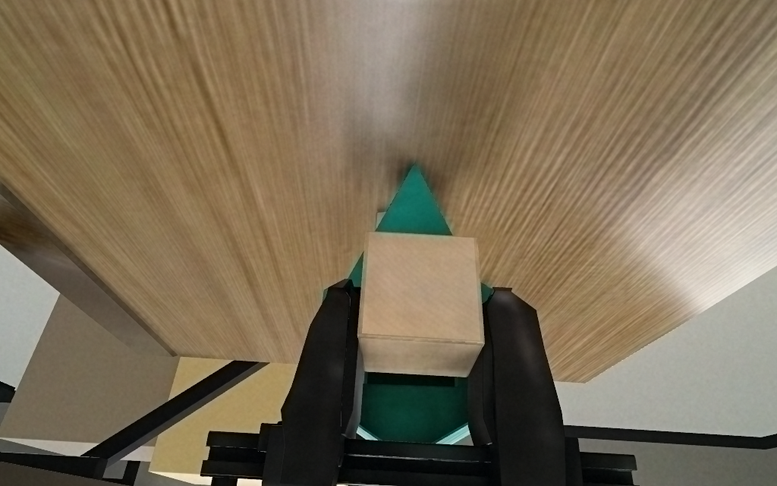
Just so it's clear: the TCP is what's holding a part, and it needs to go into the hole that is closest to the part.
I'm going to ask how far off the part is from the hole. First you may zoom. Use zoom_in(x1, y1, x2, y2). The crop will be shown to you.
zoom_in(330, 200, 550, 420)
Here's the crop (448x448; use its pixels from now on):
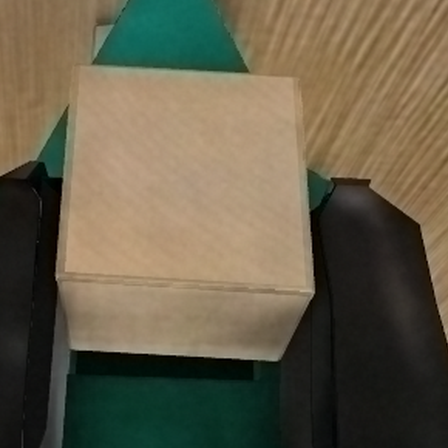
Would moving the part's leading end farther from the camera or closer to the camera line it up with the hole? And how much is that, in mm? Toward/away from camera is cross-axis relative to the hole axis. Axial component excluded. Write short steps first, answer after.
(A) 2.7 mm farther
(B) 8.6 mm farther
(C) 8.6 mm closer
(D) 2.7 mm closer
Leading end at [175, 258], hole at [162, 286]
Gap along the axis ≈ 19.0 mm
Pushed straight in, it lands at [177, 300]
Its miss has a component of 15.5 px closer to the camera
Scale that way ≈ 5.72 px/mm
Offset = 15.5 / 5.72 = 2.7 mm
=> A
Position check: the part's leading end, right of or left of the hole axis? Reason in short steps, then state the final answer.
Leading end at [175, 258], hole at [162, 286]
Gap along the axis ≈ 19.0 mm
Pushed straight in, it lands at [177, 300]
Its miss has a component of 14.0 px right
Scale that way ≈ 5.94 px/mm
Offset = 14.0 / 5.94 = 2.4 mm
=> Right
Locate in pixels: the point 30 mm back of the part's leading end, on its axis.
[190, 169]
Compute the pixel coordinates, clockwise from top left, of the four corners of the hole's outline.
[75, 201], [256, 204], [260, 380], [61, 373]
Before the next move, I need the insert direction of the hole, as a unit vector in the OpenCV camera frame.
[0.06, 0.52, 0.85]
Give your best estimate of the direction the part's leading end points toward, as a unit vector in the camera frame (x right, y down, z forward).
[-0.01, 0.52, 0.85]
